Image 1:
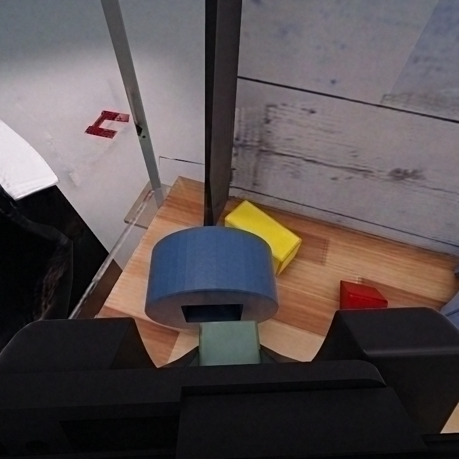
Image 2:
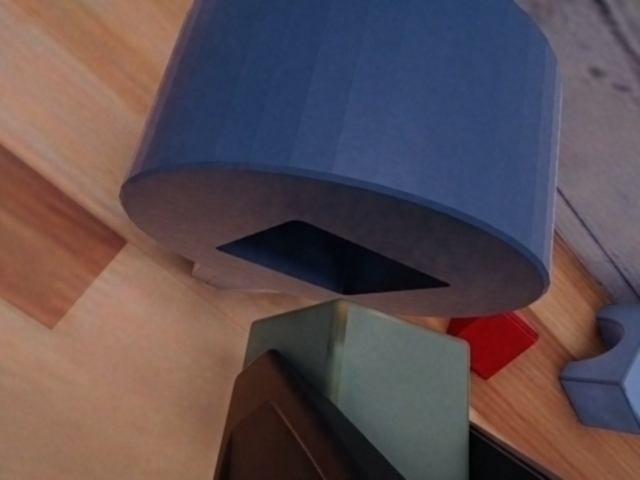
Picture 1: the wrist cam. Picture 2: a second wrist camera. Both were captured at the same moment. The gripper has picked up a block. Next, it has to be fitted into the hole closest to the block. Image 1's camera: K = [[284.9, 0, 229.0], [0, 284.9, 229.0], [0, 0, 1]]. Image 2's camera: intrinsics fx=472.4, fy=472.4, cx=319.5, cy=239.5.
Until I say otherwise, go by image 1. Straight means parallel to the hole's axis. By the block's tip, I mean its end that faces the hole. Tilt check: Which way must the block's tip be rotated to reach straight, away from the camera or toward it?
The tip must be rotated 7° toward the camera.
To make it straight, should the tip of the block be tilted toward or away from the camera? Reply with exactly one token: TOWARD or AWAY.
TOWARD
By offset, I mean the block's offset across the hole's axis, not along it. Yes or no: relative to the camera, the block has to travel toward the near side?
No
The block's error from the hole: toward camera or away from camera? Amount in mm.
Toward camera, 1.9 mm.
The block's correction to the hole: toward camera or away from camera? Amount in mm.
Away from camera, 1.9 mm.
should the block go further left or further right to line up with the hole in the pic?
further left
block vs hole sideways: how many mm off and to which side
8.2 mm, right
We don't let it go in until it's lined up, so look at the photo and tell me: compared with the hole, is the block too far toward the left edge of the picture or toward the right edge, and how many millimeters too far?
Toward the right edge, 8.2 mm
